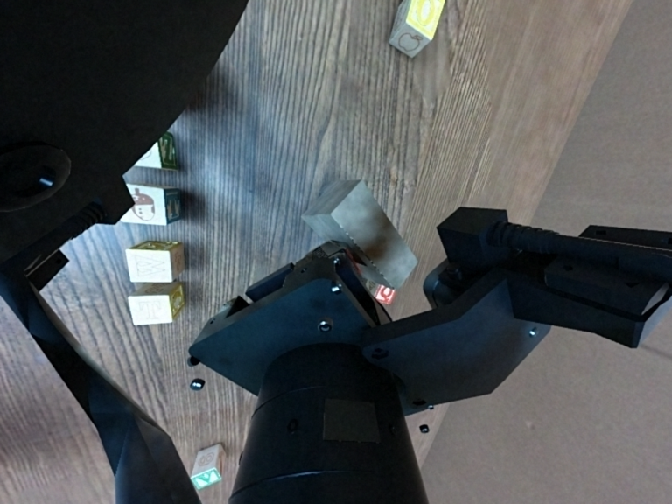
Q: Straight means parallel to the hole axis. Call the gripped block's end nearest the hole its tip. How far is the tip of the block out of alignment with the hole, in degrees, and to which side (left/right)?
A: 7 degrees, right
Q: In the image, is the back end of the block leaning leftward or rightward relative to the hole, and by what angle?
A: Leftward, 7°
